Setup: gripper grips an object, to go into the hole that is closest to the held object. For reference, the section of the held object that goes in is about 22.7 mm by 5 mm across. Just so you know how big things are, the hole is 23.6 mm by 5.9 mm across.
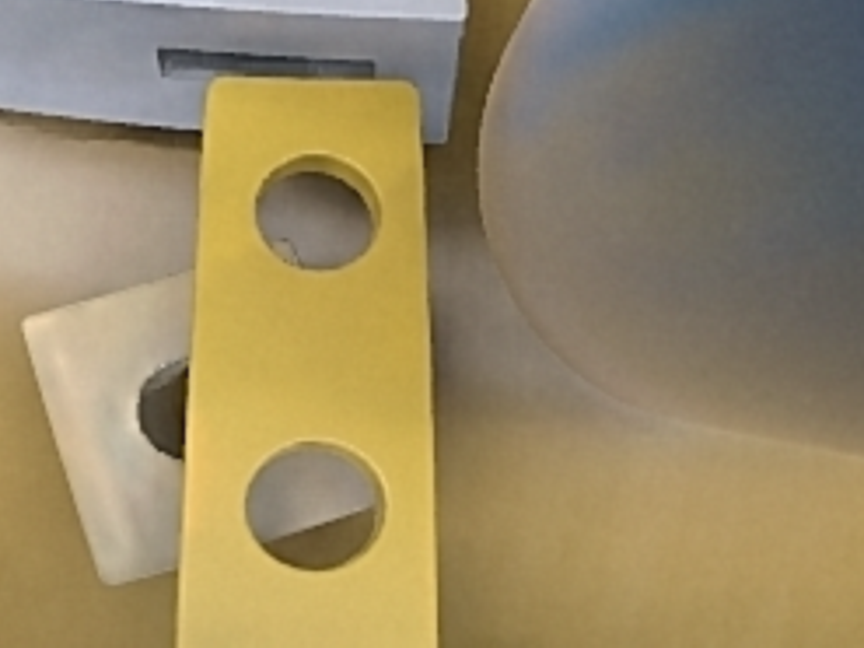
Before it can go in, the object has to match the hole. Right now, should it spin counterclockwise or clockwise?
counterclockwise

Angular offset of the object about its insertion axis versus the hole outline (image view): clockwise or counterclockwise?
clockwise

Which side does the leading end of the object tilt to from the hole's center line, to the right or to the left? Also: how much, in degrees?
4 deg left

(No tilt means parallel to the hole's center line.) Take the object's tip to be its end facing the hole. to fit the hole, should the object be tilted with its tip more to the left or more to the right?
right

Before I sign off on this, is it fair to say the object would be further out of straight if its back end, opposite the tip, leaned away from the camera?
Yes

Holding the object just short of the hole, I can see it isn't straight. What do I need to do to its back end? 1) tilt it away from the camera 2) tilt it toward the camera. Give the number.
2

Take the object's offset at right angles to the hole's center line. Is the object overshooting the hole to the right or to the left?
right

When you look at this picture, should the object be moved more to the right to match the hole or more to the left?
left
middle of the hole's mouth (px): (266, 70)
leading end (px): (314, 84)
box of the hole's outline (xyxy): [156, 46, 376, 92]
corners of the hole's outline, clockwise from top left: (156, 46), (376, 61), (374, 92), (160, 77)
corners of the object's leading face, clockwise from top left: (213, 66), (419, 79), (410, 98), (210, 86)
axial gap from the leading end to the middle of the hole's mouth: 1.5 mm
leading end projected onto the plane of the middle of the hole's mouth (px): (315, 72)
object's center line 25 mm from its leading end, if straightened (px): (294, 292)
